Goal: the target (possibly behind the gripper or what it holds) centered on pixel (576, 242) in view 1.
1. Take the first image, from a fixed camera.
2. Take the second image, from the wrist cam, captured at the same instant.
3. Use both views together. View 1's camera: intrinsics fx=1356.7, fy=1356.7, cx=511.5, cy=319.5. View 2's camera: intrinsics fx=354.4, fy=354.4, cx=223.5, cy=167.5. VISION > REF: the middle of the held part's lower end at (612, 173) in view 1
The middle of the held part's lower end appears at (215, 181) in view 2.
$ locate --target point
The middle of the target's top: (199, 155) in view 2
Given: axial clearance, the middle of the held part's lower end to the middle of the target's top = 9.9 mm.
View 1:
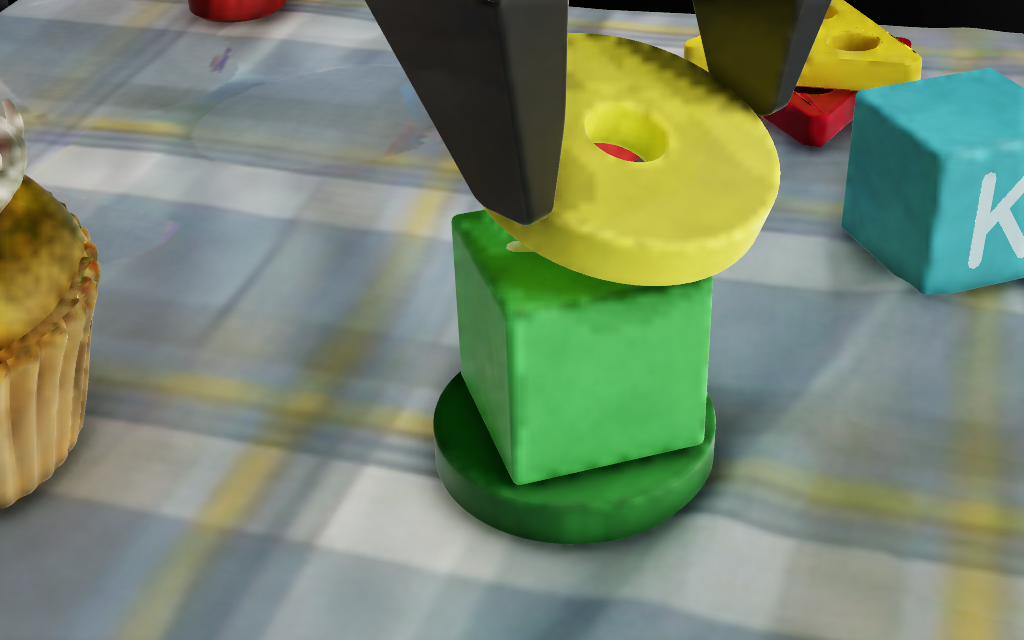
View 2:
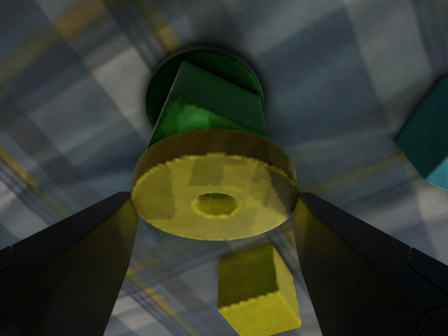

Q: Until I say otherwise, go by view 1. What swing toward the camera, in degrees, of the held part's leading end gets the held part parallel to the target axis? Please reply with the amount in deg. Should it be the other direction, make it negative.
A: 14
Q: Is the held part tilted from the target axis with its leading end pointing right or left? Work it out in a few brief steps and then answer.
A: Leading end at (612, 173)
10 mm back along its center line: (632, 118)
If it were straight, that would be at (612, 107)
The difference has a component of 19.4 px right
At about 7.38 px/mm, that's 19.4 / 7.38 = 2.6 mm
Its tail end leans asin(2.6 / 10) = 15° that way, so its leading end points left
Answer: left
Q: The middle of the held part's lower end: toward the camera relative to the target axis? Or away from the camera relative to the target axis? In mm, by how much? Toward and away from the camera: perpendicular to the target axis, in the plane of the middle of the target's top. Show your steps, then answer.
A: View 1: leading end at (612, 173), target at (576, 242)
View 2: leading end at (215, 181), target at (199, 155)
Let g be the gap along the axis, d the offset away from view 1's camera, and s the offset to the right in view 1
s ≈ 5.0 mm
In view 1 it looks 9.6 mm out along the axis: 0.87 g + 0.5 d - 0.01 s = 9.6
In view 2 it looks 6.3 mm out along the axis: 0.53 g - 0.68 d + 0.51 s = 6.3
Solving: g = 9.8 mm, d = 2.2 mm
Answer: away, 2.2 mm
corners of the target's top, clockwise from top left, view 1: (447, 212), (636, 179), (717, 274), (506, 316)
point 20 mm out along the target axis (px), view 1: (575, 114)
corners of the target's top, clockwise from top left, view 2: (170, 91), (269, 135), (223, 208), (135, 174)
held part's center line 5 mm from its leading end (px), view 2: (215, 196)
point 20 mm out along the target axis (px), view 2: (193, 197)
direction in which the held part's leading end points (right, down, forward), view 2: [-0.01, -0.81, 0.59]
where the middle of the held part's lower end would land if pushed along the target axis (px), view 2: (216, 162)
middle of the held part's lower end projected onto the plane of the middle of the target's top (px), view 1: (611, 234)
